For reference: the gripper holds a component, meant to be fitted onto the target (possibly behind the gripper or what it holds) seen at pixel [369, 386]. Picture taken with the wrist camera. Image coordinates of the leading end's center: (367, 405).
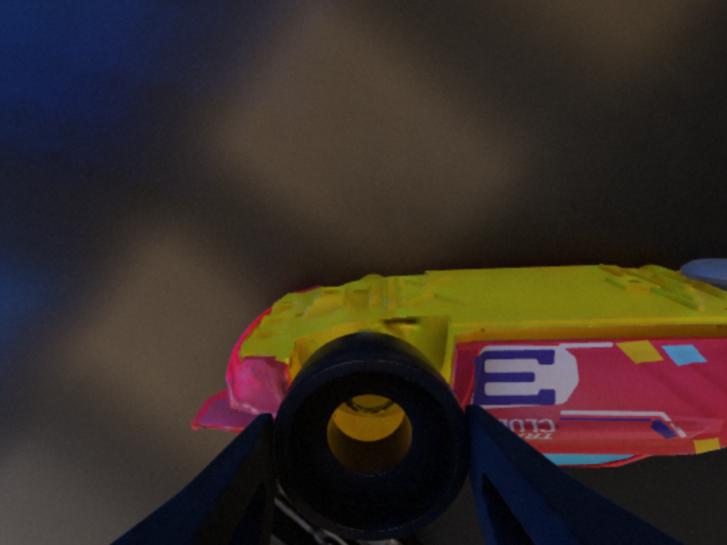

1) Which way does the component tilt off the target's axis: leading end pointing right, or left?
Left
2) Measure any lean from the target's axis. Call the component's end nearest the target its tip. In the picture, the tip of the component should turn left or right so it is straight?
right
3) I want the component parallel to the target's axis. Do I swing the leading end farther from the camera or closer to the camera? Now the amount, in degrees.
4° closer
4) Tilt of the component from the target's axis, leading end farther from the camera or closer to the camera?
Farther
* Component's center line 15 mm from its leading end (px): (369, 434)
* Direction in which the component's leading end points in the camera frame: [0.03, -0.15, 0.99]
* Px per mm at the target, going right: 3.2
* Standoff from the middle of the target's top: 10.7 mm
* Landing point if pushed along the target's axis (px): (368, 386)
